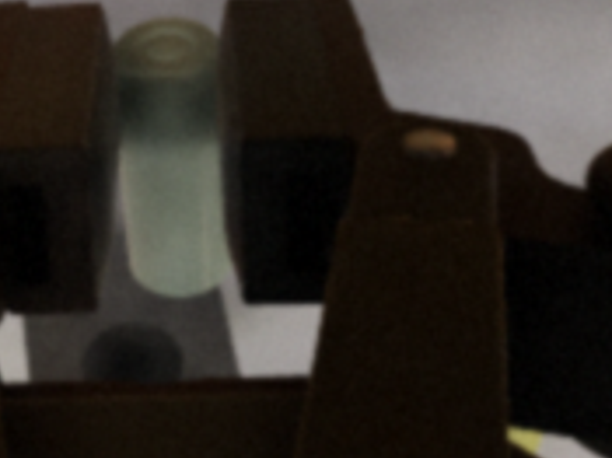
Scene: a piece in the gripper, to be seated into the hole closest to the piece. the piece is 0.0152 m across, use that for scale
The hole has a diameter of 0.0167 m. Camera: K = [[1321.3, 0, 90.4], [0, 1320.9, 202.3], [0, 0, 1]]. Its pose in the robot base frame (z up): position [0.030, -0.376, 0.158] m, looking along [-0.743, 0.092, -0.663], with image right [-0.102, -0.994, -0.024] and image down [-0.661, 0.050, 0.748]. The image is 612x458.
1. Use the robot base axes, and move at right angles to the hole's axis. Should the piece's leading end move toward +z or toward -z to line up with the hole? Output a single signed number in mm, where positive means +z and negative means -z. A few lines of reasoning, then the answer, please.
Move to the right ≈ -9.0 mm, along [-0.01, -1.00, -0.06]
Move further from the camera ≈ 0.6 mm, along [0.00, 0.06, -1.00]
z: -9.0 × -0.06 + 0.6 × -1.0 = -0.1 mm
Final answer: -0.1

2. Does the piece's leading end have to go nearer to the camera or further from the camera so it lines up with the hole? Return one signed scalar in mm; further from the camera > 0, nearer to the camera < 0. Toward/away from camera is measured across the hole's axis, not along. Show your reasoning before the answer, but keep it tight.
Leading end at x=181, y=261, hole at x=132, y=364
Gap along the axis ≈ 26.3 mm
Pushed straight in, it lands at x=187, y=362
Its miss has a component of 3.2 px nearer to the camera
Scale that way ≈ 5.06 px/mm
Offset = 3.2 / 5.06 = 0.6 mm
Final answer: +0.6

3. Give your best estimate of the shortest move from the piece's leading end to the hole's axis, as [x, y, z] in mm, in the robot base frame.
[0.1, 9.0, -0.1]

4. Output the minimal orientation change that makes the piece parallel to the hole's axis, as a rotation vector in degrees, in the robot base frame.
[0, -7, 0]

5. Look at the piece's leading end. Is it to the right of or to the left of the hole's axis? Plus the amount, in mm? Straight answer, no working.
9.0 mm right

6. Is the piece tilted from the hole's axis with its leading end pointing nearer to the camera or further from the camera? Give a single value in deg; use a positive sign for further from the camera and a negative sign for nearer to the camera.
-7

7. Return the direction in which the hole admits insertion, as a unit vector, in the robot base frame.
[-1.00, 0.01, 0.00]
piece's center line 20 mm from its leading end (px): x=174, y=158
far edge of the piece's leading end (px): x=177, y=226
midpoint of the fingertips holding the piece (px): x=168, y=68
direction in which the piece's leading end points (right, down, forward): [0.09, 0.74, 0.66]
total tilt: 7 deg
